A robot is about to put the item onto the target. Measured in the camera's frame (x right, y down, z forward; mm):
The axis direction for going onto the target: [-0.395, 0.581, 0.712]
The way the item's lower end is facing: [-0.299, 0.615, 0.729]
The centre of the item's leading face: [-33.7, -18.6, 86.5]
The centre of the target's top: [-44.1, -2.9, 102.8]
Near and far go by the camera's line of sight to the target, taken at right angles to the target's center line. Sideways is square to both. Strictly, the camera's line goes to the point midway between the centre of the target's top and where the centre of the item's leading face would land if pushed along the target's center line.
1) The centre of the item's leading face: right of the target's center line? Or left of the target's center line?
Right
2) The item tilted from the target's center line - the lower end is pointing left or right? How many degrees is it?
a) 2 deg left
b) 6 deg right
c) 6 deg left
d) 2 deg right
b
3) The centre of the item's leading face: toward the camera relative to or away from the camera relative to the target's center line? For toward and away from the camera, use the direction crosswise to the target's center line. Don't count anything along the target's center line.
Away
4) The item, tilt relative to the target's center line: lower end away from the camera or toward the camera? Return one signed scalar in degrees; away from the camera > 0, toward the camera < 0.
-2
